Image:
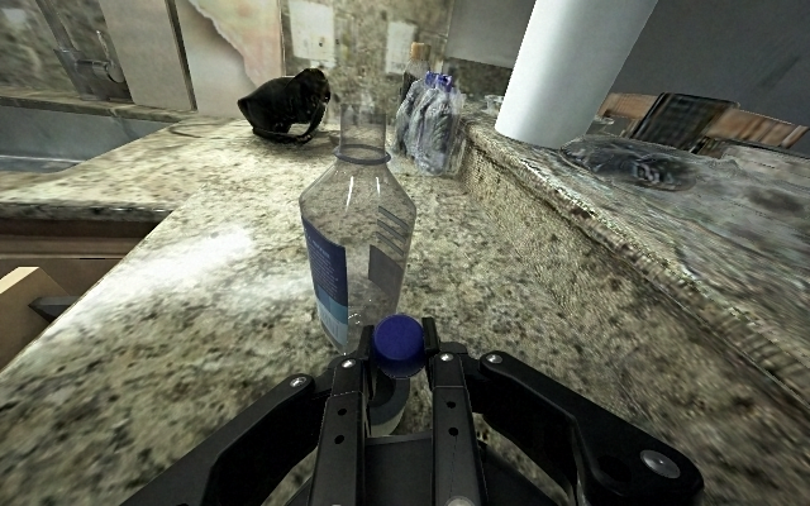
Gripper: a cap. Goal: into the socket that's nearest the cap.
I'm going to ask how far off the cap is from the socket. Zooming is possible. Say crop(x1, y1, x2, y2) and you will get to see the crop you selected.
crop(300, 260, 480, 440)
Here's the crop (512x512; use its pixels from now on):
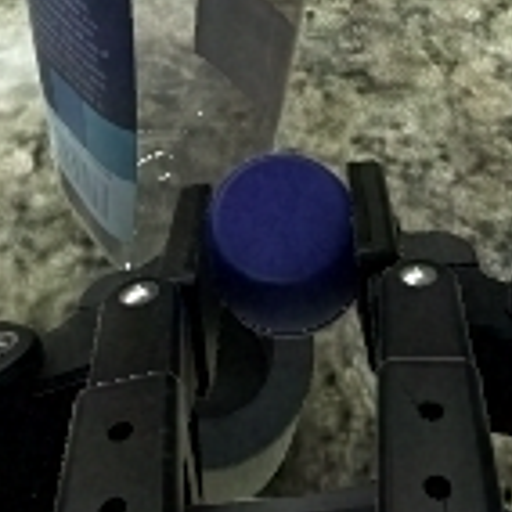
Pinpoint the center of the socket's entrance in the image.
[206, 343]
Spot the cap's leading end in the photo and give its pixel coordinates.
[290, 263]
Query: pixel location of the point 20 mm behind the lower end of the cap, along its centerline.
[286, 218]
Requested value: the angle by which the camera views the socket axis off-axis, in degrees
23.7 degrees
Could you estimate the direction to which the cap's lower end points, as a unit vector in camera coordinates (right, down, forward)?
[0.03, 0.71, 0.71]
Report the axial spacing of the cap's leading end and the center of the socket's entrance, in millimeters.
36.4 mm
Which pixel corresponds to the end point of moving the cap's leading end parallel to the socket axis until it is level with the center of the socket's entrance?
[270, 343]
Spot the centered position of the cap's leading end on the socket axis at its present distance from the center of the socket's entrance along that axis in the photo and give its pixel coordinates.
[216, 262]
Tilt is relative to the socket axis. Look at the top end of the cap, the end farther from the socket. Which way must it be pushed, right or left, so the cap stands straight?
Right
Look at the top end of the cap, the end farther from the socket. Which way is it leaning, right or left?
Left
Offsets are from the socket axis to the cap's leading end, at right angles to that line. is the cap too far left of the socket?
no
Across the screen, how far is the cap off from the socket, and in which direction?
14.8 mm to the right
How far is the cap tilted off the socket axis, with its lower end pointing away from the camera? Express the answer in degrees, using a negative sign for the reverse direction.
7.6
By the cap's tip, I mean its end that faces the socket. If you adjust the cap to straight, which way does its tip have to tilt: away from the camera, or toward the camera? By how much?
Toward the camera, 7.6 degrees
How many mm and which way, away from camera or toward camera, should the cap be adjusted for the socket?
2.8 mm toward the camera.
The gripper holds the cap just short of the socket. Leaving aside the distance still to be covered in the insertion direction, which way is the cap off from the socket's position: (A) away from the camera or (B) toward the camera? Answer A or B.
A
